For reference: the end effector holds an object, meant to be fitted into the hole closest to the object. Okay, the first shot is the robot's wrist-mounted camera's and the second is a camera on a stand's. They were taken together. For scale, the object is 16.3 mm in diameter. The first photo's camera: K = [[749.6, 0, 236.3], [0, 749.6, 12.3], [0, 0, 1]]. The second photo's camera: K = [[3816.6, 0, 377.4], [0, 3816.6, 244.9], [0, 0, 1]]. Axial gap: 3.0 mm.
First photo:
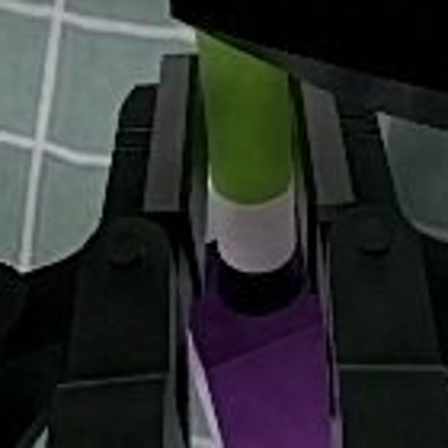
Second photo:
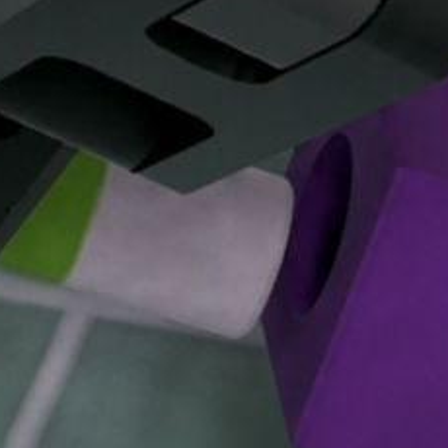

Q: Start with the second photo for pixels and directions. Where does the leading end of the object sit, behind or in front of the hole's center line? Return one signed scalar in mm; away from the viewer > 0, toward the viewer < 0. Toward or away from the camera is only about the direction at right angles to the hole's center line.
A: 4
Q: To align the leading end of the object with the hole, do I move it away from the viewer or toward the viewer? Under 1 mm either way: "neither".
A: toward
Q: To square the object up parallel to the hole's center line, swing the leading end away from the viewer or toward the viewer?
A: away
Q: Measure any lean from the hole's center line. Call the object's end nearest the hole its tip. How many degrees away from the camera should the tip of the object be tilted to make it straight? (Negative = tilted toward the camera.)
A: 3°
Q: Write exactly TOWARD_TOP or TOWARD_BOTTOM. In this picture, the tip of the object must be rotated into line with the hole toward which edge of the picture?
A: TOWARD_TOP
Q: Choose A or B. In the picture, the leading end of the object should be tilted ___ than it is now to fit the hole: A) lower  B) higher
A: B
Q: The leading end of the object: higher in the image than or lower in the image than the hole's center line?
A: lower
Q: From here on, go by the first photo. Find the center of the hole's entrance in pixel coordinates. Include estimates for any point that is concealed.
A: (260, 278)
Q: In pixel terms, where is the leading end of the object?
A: (257, 245)
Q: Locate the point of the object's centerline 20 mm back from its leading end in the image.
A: (251, 170)
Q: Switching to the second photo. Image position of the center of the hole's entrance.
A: (318, 225)
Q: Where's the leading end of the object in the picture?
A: (266, 260)
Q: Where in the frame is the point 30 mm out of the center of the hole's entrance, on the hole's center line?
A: (19, 151)
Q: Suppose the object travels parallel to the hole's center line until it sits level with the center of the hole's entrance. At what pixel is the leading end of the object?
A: (295, 267)
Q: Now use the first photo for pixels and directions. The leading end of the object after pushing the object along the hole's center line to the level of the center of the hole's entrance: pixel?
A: (259, 255)
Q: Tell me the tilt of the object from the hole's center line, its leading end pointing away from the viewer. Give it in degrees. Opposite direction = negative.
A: 1
